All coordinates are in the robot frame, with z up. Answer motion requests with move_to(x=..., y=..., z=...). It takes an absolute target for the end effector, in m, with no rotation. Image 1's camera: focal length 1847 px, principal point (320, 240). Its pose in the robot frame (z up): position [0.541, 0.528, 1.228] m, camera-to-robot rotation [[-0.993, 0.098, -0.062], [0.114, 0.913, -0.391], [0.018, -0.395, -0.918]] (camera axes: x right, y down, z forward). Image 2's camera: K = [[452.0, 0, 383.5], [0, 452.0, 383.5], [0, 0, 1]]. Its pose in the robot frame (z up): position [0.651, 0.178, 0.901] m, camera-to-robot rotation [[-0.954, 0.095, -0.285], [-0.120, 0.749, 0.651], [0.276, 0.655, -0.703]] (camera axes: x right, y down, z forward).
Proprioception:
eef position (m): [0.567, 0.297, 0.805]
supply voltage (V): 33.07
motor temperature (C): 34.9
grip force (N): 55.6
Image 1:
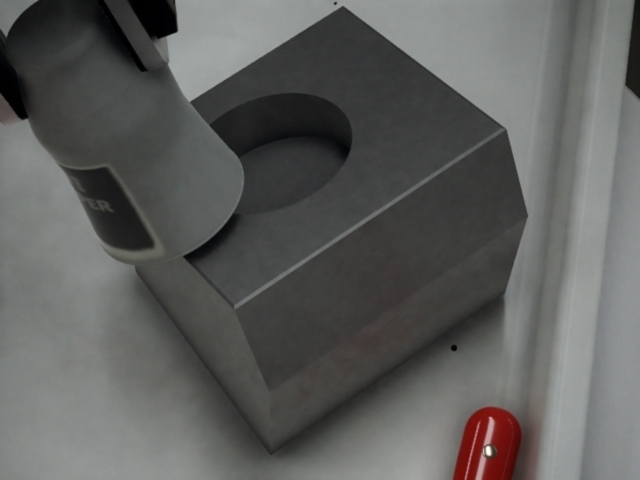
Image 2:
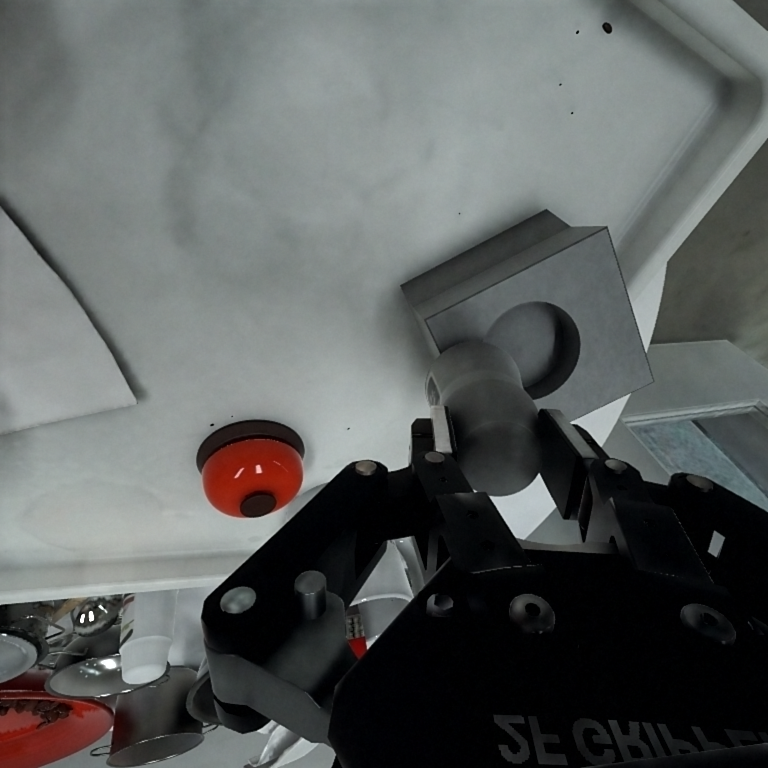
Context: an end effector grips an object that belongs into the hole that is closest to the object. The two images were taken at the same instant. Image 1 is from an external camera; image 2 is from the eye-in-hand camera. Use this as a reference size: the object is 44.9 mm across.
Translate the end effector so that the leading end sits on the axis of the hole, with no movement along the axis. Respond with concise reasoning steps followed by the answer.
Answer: Now at [0.567, 0.297, 0.805]
Move by [-0.028, -0.016, 0.000]
x: 0.567 - 0.028 = 0.539
y: 0.297 - 0.016 = 0.281
z: 0.805 + 0.000 = 0.805
So: move_to(x=0.539, y=0.281, z=0.805)
